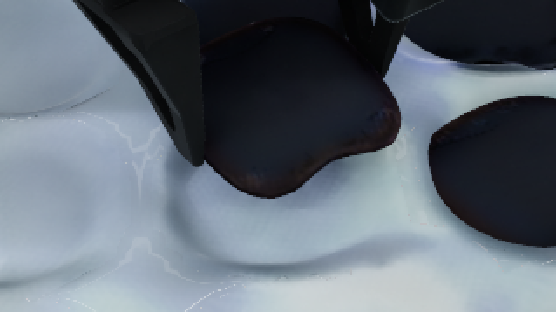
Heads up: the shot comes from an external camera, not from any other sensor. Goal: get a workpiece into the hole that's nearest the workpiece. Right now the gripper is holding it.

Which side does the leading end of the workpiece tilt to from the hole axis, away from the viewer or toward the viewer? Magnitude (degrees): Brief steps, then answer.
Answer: If it were straight, the workpiece would be seen about 49° from end-on
It's seen about 42° from end-on
Its top leans 49 - 42 = 7° toward the viewer, so its leading end points away from the viewer
Final answer: 7° away
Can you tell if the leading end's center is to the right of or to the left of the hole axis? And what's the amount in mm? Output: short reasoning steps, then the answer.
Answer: Leading end at (282, 105), hole at (263, 181)
Gap along the axis ≈ 21.1 mm
Pushed straight in, it lands at (282, 146)
Its miss has a component of 19.8 px to the right
Scale that way ≈ 2.65 px/mm
Offset = 19.8 / 2.65 = 7.5 mm
Final answer: 7.5 mm right
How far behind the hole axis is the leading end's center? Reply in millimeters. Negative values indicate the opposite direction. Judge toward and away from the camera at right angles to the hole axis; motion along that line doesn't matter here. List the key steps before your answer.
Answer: Leading end at (282, 105), hole at (263, 181)
Gap along the axis ≈ 21.1 mm
Pushed straight in, it lands at (282, 146)
Its miss has a component of 33.5 px away from the viewer
Scale that way ≈ 1.85 px/mm
Offset = 33.5 / 1.85 = 18.1 mm
Final answer: +18.1
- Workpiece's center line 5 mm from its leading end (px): (284, 96)
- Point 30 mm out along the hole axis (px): (262, 121)
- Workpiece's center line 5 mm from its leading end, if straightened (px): (282, 95)
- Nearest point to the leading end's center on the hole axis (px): (262, 139)
